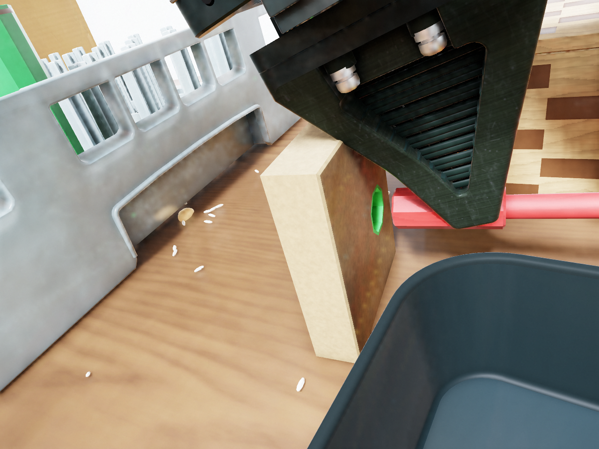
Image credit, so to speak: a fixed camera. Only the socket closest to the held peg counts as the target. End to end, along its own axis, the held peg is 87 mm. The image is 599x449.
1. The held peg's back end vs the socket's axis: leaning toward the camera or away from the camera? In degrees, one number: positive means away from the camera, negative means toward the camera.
0.1

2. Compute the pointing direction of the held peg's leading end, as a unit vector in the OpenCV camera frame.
[-0.90, 0.00, 0.43]

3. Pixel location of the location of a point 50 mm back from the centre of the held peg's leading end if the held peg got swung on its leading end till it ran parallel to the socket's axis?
[555, 210]

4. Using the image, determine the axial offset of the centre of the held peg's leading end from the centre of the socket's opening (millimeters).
7.2 mm

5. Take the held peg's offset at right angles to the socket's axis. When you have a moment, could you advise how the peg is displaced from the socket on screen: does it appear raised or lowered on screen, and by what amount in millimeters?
Raised, 0.6 mm

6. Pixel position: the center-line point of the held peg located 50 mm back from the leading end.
[555, 206]

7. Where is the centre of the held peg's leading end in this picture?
[395, 208]

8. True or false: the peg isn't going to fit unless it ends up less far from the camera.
False

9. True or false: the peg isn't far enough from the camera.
True

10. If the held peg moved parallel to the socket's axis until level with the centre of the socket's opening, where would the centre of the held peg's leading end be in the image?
[376, 208]

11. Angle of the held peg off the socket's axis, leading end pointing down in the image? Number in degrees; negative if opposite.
1.5

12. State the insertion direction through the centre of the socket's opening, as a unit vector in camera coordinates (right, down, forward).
[-0.90, -0.03, 0.43]
